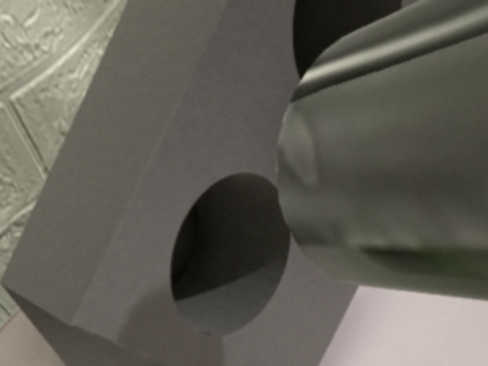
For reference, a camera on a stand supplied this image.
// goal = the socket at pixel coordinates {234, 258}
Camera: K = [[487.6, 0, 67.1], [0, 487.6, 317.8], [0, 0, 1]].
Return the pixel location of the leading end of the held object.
(377, 162)
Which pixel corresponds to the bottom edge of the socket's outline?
(217, 336)
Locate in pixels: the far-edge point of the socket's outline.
(286, 262)
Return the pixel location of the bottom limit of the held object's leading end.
(354, 284)
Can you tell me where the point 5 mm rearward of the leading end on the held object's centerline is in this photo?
(415, 156)
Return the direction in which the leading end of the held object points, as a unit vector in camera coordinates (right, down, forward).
[-0.29, -0.17, 0.94]
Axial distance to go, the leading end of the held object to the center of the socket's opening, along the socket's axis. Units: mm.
30.2 mm
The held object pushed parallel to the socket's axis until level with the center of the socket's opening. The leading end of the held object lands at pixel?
(206, 158)
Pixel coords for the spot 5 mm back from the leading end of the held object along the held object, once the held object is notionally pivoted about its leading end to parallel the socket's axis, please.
(420, 163)
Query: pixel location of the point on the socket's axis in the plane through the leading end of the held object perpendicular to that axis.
(390, 295)
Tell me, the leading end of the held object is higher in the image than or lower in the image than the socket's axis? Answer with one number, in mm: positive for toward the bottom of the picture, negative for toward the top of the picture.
-17.2
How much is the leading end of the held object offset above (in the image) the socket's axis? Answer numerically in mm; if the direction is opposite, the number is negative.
17.2
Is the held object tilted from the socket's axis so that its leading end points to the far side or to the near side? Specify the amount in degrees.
13° to the far side
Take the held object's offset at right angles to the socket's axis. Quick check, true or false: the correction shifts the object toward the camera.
False
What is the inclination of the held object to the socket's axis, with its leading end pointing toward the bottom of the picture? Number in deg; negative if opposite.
7
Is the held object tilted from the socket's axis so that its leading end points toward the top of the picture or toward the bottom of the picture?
down
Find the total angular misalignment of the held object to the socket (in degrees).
15
